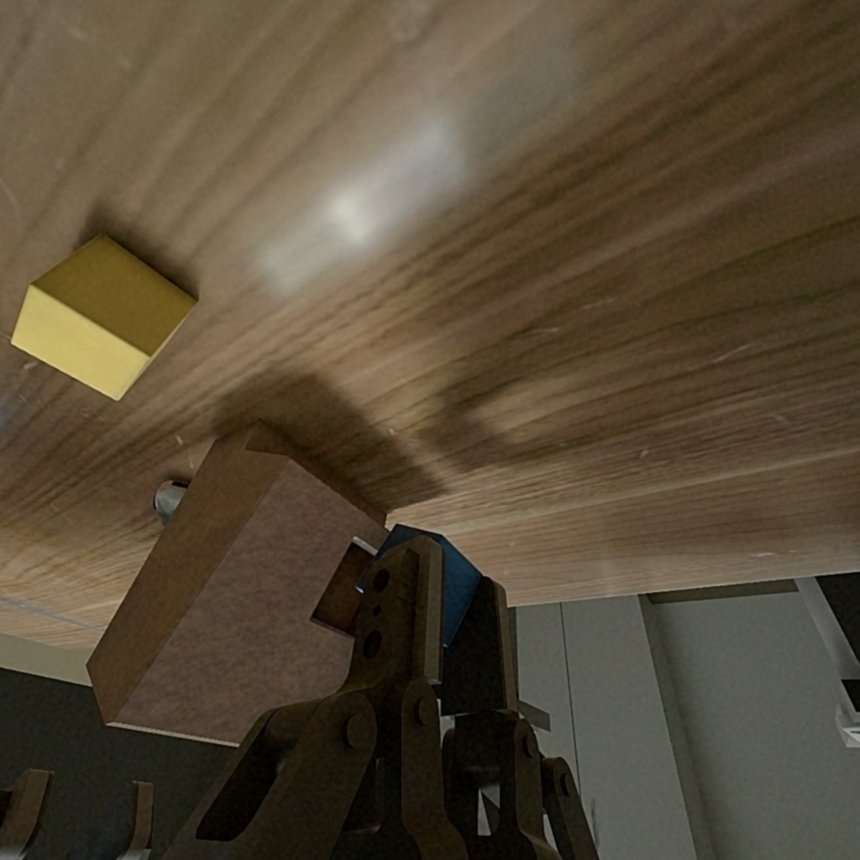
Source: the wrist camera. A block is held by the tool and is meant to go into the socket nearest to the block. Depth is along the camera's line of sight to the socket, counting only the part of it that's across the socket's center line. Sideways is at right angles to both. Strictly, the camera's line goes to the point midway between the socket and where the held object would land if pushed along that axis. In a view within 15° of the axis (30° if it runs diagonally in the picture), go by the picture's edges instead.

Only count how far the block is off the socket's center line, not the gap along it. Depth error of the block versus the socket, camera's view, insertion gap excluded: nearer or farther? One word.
farther

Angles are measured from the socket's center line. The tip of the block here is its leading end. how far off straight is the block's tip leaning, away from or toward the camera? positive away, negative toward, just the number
+7°

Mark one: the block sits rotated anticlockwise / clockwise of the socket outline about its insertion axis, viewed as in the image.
clockwise

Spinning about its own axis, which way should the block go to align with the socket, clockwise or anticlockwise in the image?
It should go anticlockwise.

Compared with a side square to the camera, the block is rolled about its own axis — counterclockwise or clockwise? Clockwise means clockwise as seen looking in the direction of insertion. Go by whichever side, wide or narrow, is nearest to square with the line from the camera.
clockwise
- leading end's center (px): (398, 572)
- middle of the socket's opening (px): (361, 592)
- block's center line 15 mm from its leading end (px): (424, 582)
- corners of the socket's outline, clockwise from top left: (354, 535), (404, 569), (368, 646), (308, 620)
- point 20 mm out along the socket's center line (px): (399, 610)
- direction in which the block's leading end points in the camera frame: [-0.64, 0.03, 0.77]
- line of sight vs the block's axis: 38°
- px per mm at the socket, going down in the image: 3.1
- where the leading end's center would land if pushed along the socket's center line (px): (385, 566)
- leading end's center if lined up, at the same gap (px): (374, 598)
